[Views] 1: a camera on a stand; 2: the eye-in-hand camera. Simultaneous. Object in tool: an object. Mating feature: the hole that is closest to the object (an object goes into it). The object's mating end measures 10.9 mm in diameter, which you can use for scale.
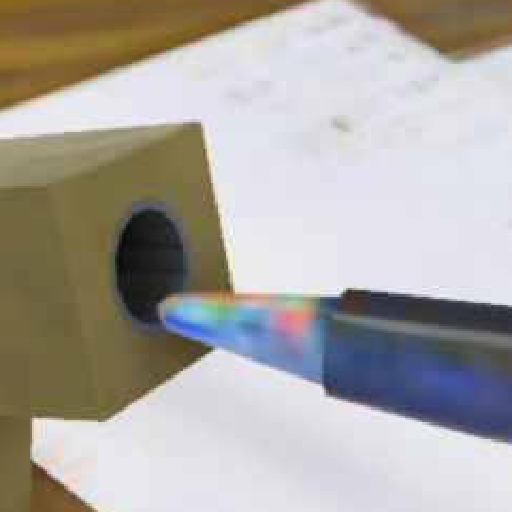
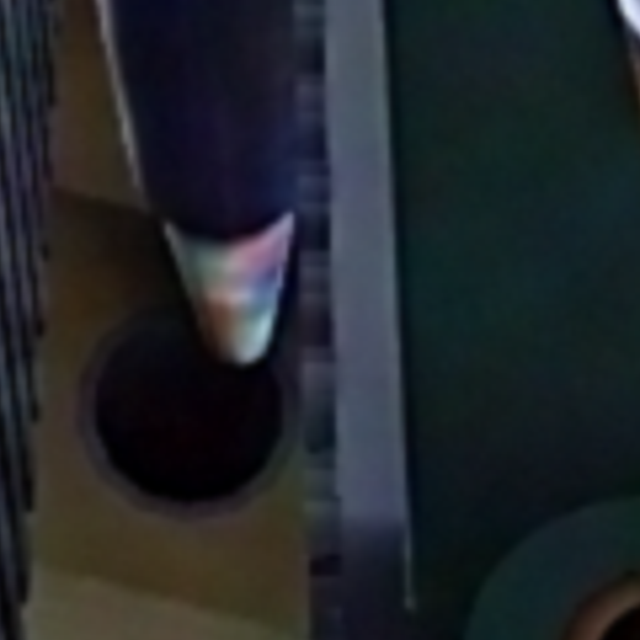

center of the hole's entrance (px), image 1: (151, 266)
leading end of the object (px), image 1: (157, 308)
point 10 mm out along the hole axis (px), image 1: (236, 265)
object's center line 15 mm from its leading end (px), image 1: (305, 335)
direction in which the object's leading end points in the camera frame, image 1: [-0.91, -0.16, 0.38]
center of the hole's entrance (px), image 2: (188, 408)
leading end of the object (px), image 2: (239, 354)
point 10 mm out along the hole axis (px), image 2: (201, 355)
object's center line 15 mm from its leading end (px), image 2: (227, 202)
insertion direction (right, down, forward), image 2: [-0.07, 0.50, 0.87]
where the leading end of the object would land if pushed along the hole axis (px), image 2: (237, 362)
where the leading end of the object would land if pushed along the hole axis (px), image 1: (146, 308)
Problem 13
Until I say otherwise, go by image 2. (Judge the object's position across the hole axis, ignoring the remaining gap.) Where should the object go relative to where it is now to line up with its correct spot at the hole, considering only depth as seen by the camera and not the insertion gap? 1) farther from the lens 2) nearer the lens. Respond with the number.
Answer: 2
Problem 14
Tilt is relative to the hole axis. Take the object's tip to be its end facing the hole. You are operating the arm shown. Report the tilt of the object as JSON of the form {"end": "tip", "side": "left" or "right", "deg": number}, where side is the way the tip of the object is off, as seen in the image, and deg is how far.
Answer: {"end": "tip", "side": "right", "deg": 11}
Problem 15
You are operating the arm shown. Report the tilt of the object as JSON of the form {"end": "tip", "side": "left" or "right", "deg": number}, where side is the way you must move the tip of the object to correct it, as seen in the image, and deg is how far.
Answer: {"end": "tip", "side": "left", "deg": 11}
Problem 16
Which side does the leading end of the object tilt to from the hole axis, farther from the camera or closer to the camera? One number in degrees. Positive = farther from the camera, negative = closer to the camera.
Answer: -14
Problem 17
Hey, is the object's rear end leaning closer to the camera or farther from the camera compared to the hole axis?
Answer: farther
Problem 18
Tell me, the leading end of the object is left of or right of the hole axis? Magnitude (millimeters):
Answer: 2 mm right
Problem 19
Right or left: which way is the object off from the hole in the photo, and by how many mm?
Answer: Right, 2 mm
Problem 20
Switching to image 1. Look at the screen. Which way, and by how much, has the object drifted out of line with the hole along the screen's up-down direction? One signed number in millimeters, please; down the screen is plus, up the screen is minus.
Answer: +4 mm
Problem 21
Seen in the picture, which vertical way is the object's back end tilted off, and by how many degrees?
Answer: Down, 10°
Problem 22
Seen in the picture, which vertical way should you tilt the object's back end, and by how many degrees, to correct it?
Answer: Up, 10°
